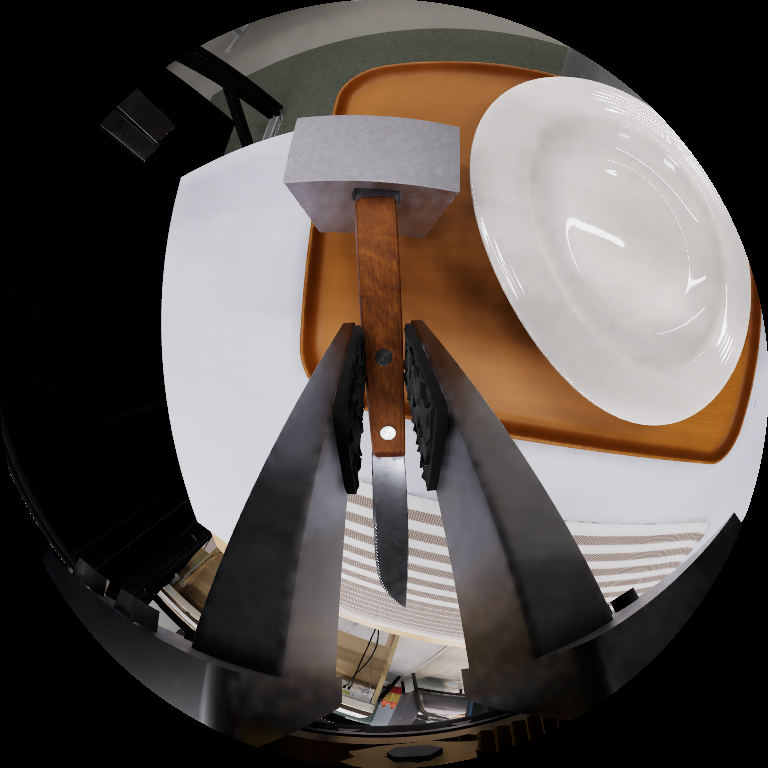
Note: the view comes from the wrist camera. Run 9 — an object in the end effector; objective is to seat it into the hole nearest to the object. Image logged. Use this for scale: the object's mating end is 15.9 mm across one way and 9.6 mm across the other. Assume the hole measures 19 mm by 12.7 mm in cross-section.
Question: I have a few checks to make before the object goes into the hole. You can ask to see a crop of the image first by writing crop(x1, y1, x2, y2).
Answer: crop(290, 170, 460, 340)
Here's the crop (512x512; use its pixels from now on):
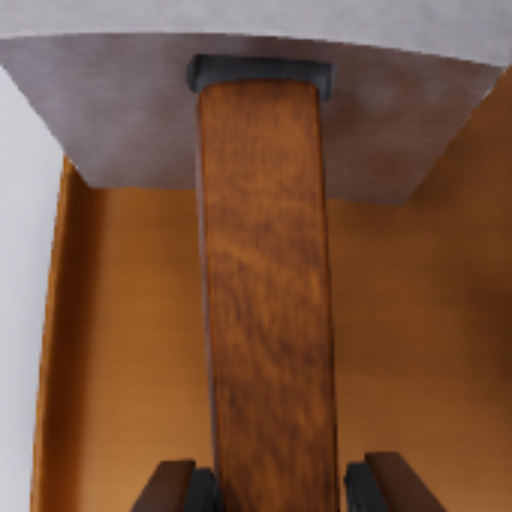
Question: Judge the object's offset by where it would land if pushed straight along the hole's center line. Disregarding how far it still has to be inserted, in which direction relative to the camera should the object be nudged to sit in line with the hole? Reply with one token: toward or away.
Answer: toward
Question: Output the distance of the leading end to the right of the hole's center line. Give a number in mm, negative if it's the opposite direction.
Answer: -0.4
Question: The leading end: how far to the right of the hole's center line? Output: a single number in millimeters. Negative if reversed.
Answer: -0.4
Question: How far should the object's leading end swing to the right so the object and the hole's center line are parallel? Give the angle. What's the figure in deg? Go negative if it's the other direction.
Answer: 7
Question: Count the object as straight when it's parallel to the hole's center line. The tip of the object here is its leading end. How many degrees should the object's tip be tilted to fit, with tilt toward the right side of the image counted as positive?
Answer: 7°
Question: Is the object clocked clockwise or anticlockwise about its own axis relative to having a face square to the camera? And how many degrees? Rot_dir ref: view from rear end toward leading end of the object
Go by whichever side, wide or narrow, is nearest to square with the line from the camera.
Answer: 1° anticlockwise
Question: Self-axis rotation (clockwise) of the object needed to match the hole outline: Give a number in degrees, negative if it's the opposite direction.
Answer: 2
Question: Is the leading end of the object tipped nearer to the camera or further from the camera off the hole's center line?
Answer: Further
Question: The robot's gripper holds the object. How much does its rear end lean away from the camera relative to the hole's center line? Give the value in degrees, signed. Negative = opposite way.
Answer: -7
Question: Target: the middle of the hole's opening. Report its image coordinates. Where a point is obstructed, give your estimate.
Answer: (259, 77)
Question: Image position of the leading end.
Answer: (254, 93)
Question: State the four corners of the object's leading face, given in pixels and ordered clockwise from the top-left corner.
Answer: (190, 80), (315, 73), (313, 107), (198, 114)
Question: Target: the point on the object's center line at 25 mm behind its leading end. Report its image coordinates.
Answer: (264, 268)
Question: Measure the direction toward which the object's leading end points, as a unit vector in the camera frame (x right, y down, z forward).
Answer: [-0.05, -0.98, -0.17]
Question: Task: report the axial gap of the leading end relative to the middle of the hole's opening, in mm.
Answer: 1.6
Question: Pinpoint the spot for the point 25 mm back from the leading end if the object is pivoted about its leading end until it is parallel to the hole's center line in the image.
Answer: (238, 273)
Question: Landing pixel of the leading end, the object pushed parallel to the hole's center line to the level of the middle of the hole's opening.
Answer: (255, 83)
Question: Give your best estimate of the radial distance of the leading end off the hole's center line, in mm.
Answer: 1.9
